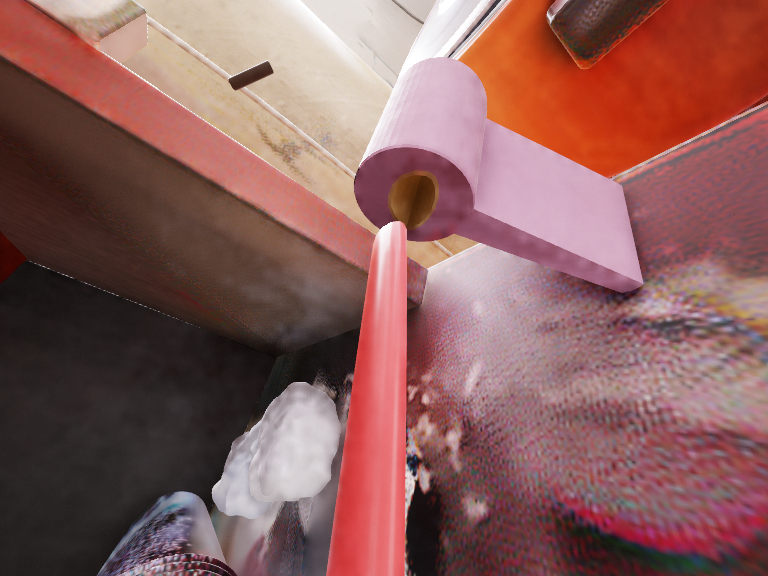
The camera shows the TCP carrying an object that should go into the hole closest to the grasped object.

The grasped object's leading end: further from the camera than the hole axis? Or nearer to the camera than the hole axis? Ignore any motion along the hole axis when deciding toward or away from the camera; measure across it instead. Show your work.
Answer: Leading end at [388, 243], hole at [411, 202]
Gap along the axis ≈ 21.2 mm
Pushed straight in, it lands at [408, 179]
Its miss has a component of 20.8 px nearer to the camera
Scale that way ≈ 2.92 px/mm
Offset = 20.8 / 2.92 = 7.1 mm
Answer: Nearer
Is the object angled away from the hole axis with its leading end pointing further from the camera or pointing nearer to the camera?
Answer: Further
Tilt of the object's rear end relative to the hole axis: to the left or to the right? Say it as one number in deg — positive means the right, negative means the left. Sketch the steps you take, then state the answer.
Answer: Leading end at [388, 243]
50 mm back along its center line: [368, 538]
If it were straight, that would be at [304, 517]
The difference has a component of 62.5 px to the right
At about 7.87 px/mm, that's 62.5 / 7.87 = 7.9 mm
Its rear end leans asin(7.9 / 50) = 9° that way, so its leading end points to the left
Answer: 9
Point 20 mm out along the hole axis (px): [395, 259]
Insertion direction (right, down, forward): [0.24, -0.84, 0.48]
